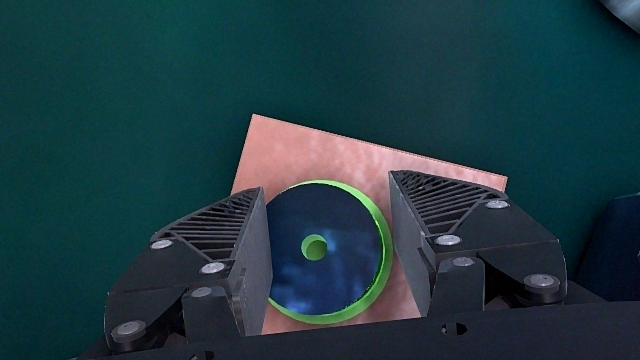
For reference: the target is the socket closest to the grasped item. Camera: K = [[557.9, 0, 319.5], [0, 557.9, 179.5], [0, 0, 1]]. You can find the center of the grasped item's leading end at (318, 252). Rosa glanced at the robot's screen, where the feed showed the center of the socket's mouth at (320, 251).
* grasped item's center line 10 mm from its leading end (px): (315, 248)
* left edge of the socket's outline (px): (257, 251)
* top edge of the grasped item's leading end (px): (318, 192)
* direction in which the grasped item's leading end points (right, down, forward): [0.08, 0.23, 0.97]
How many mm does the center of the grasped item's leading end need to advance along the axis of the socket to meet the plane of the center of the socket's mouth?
Unclear from nearly end-on: probably 0 to 18 mm. A side view would settle it.
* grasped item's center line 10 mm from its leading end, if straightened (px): (316, 253)
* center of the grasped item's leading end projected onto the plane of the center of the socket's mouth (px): (319, 251)
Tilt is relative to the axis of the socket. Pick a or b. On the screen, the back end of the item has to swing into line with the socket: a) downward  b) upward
a
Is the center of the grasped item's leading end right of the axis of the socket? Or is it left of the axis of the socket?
left
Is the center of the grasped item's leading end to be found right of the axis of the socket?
no
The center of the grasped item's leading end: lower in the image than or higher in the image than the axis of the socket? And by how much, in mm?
0 mm
